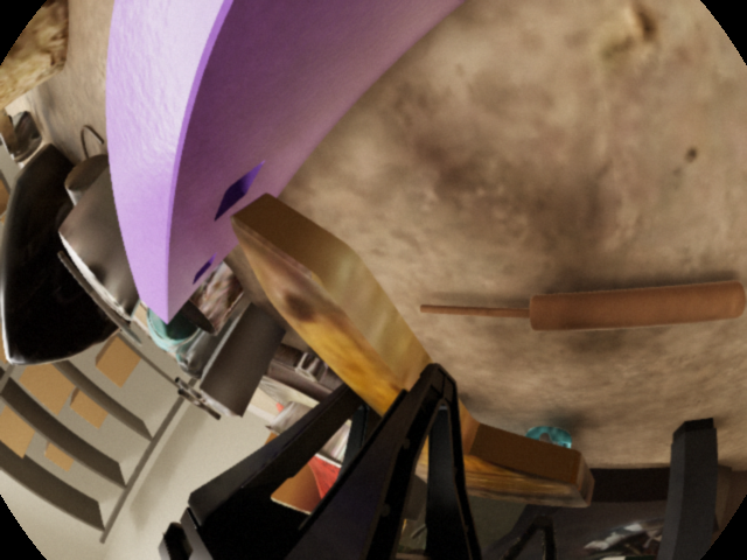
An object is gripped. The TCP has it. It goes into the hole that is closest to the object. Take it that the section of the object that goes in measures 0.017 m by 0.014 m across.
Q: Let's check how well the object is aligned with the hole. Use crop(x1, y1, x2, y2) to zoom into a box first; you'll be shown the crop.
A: crop(150, 110, 400, 360)
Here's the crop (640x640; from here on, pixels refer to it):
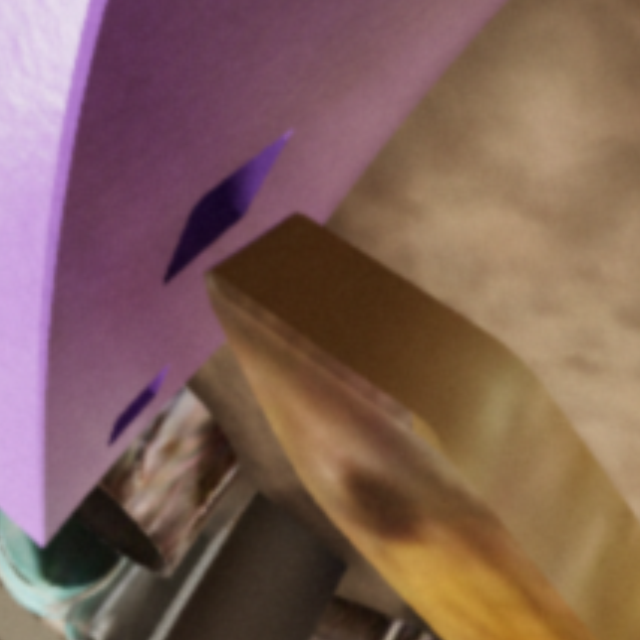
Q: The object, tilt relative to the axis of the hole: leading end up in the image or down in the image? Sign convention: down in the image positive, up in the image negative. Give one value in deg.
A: -8.5
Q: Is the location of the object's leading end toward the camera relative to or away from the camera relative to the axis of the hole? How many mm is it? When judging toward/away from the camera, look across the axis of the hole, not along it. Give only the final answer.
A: 4 mm toward
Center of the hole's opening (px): (222, 210)
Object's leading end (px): (247, 242)
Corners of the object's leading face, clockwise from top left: (205, 267), (298, 205), (285, 220), (195, 281)
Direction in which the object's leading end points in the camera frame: [-0.58, -0.76, -0.31]
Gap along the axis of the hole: 5 mm
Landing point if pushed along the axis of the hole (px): (213, 209)
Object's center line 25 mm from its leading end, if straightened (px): (417, 400)
